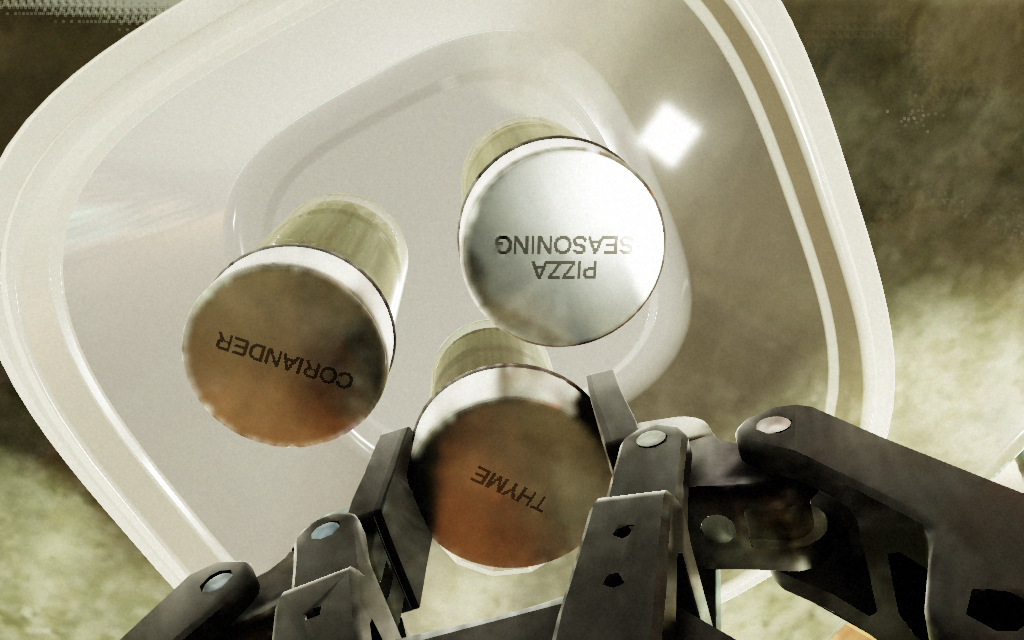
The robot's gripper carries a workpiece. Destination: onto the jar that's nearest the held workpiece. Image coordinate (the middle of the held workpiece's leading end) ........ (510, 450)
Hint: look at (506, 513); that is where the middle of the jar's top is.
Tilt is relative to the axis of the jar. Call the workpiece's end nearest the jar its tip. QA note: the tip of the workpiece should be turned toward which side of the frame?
Left

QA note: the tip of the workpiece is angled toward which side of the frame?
Right

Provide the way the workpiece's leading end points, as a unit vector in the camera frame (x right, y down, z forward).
[-0.01, -0.39, 0.92]

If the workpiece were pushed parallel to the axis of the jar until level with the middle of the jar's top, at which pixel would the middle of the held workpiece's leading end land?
(508, 438)

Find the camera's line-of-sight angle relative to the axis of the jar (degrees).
36

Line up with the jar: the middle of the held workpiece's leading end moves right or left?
Left

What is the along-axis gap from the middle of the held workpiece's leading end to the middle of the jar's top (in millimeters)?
5

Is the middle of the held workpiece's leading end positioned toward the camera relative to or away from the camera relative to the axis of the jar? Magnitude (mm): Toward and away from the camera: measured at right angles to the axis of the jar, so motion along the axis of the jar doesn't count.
21 mm toward

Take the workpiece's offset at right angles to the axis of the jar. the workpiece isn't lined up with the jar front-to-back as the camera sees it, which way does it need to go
back, away from the camera

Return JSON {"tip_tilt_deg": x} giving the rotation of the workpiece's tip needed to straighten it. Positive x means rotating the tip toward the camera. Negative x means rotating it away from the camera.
{"tip_tilt_deg": -2}

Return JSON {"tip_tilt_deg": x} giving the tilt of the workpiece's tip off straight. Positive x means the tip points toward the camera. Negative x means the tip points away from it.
{"tip_tilt_deg": 2}

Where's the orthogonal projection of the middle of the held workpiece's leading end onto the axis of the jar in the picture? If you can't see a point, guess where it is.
(507, 527)
